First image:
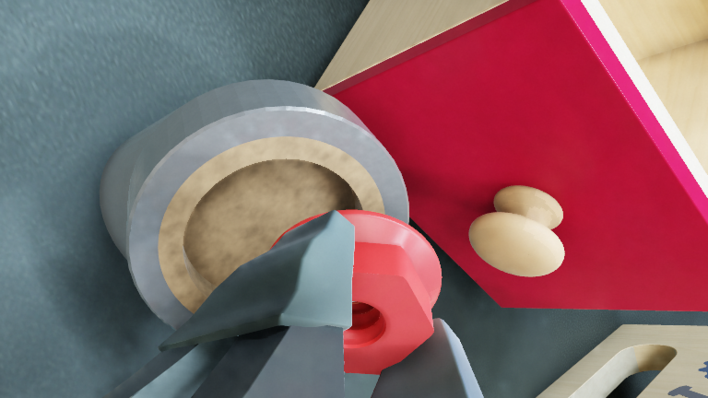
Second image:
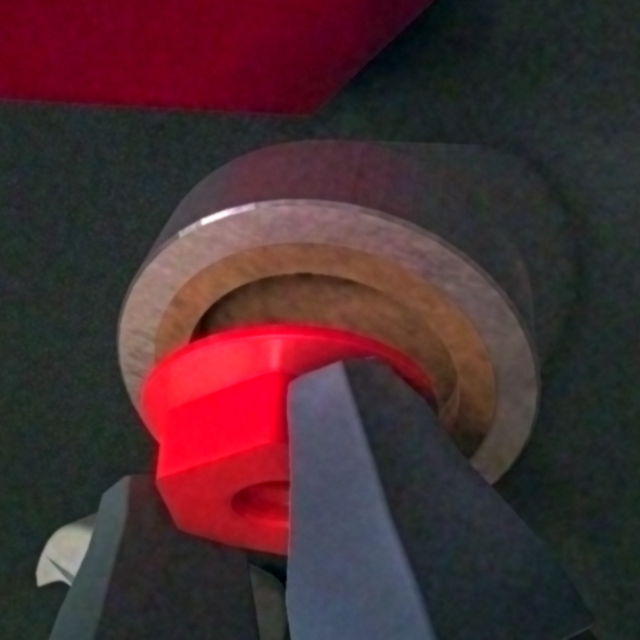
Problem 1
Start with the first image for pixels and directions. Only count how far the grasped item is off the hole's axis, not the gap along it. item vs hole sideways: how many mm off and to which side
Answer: 11.1 mm, right
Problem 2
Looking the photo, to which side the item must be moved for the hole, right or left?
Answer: Left
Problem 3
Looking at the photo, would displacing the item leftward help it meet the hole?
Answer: Yes
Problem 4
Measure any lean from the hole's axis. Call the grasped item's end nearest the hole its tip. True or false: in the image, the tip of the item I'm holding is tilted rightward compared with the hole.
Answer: True
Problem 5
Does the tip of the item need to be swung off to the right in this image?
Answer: No.
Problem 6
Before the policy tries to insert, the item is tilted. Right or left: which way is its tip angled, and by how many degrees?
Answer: Right, 19 degrees
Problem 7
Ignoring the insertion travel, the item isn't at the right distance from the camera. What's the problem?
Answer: It's too far from the camera.
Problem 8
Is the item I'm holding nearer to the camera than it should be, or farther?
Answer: It's farther than it should be.
